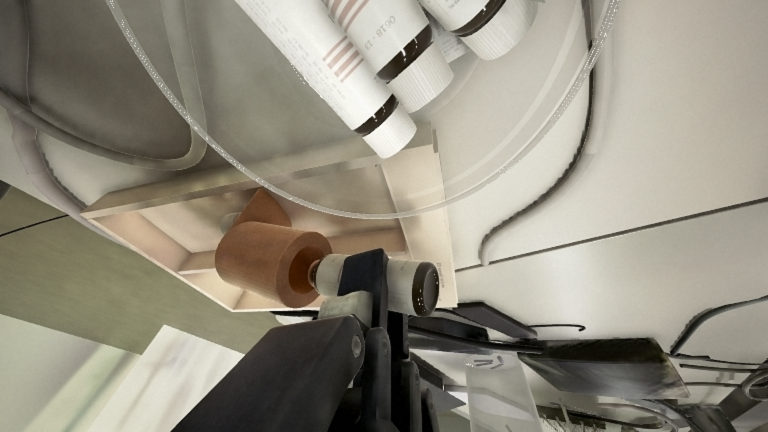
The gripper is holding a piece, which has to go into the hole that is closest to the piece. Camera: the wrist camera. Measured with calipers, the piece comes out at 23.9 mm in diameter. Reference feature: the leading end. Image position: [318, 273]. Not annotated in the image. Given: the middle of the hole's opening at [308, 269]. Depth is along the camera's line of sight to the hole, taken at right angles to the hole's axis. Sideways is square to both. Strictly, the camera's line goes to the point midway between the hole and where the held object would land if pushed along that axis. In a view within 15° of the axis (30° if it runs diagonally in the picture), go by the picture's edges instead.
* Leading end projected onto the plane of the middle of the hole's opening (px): [309, 270]
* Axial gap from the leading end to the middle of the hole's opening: 7.6 mm
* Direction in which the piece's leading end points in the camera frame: [-0.85, 0.02, 0.53]
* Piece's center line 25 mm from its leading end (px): [351, 278]

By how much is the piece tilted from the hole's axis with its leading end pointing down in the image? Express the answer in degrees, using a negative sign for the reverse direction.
5

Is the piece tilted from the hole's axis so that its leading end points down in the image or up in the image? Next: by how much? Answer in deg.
5 degrees down

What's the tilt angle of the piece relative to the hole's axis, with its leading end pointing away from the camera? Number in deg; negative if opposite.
6

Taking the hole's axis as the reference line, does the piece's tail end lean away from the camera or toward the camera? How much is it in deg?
6 degrees toward
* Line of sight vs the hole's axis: 48 degrees
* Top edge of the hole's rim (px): [316, 246]
